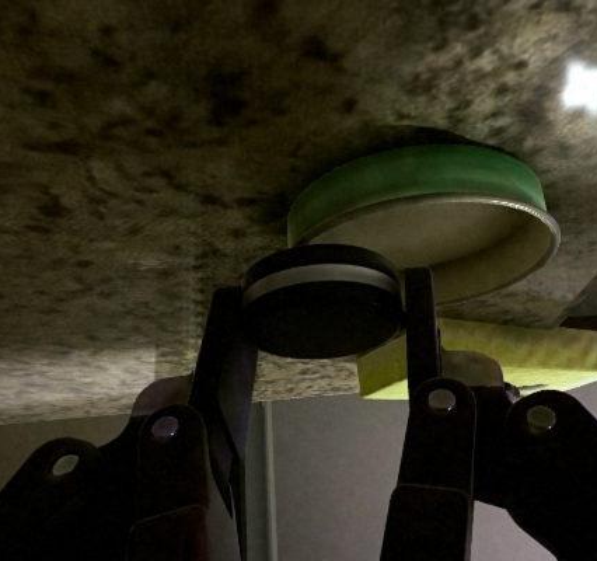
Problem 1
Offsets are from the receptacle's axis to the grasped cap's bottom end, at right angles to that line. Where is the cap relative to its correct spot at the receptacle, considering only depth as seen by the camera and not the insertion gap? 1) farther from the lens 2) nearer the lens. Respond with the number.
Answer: 2

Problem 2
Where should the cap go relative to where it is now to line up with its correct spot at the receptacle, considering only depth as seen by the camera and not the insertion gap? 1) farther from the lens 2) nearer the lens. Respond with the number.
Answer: 1

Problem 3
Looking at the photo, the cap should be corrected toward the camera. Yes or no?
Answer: No

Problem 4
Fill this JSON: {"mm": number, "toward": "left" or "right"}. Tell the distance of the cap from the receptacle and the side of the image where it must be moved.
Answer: {"mm": 26.5, "toward": "right"}

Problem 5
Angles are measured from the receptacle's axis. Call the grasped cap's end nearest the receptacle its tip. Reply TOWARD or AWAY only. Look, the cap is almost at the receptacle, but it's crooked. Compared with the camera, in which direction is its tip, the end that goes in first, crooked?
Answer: AWAY

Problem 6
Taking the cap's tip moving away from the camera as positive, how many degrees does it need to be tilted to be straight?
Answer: -5°

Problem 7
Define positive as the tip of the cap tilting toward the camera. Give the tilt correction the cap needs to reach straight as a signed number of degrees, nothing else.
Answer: 5
